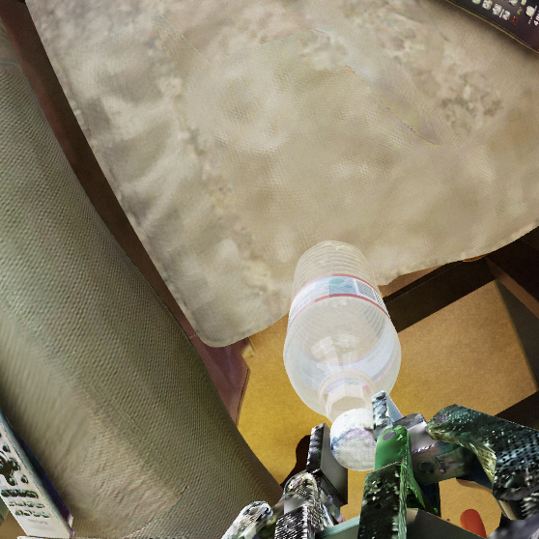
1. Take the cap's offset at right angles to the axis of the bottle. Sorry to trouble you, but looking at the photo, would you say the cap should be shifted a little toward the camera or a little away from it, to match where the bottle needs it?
toward
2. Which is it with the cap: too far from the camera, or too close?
Too far from the camera, 4 mm.
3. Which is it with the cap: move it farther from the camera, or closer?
Move it closer to the camera, 4 mm.
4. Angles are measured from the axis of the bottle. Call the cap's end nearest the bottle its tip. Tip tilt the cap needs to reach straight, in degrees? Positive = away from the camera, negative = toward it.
-6°
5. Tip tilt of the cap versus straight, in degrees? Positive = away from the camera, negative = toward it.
+6°
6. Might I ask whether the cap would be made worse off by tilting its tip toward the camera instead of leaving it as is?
No
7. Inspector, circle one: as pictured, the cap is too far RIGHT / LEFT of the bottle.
Right
